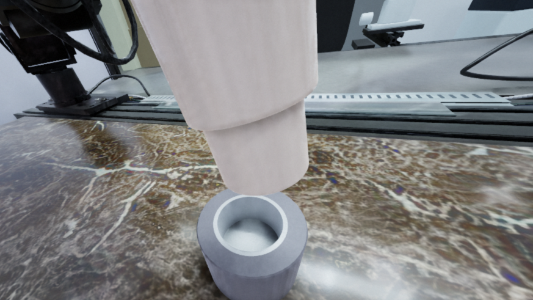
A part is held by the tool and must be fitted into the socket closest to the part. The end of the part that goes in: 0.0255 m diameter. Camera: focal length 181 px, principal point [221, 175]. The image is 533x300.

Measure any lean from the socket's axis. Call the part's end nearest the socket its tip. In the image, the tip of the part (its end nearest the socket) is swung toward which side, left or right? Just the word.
right
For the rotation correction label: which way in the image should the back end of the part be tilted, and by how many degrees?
Right, 12°
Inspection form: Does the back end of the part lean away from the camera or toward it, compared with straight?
The back end leans 5° away from the camera.
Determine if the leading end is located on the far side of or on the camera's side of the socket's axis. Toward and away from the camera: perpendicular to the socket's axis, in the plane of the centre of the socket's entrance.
Camera's side
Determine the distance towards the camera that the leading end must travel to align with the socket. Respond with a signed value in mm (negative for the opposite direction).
-5.1
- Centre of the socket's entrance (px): [249, 220]
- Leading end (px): [263, 169]
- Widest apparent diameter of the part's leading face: 86 px
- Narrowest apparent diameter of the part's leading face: 47 px
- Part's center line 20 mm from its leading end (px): [247, 104]
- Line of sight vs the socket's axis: 36°
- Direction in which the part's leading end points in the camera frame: [0.32, 0.80, 0.51]
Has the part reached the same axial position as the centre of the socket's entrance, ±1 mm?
No
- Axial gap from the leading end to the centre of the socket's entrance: 32.5 mm
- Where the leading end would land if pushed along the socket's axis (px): [262, 230]
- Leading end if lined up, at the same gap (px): [245, 160]
